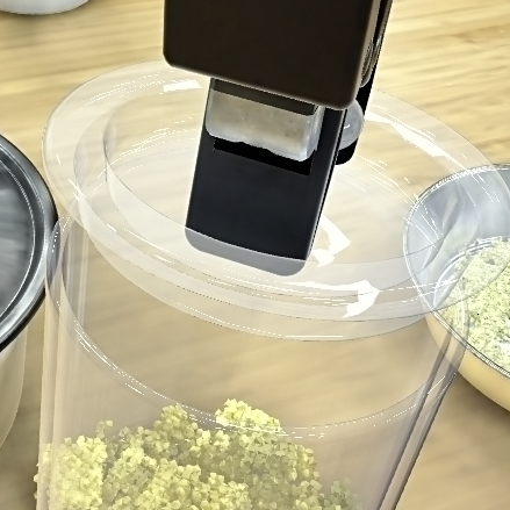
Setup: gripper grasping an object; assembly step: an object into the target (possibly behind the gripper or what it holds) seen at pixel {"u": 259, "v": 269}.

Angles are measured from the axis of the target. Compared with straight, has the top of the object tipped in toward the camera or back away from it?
It has tipped 7 degrees back away from the camera.
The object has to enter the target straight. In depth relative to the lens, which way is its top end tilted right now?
Away from the lens
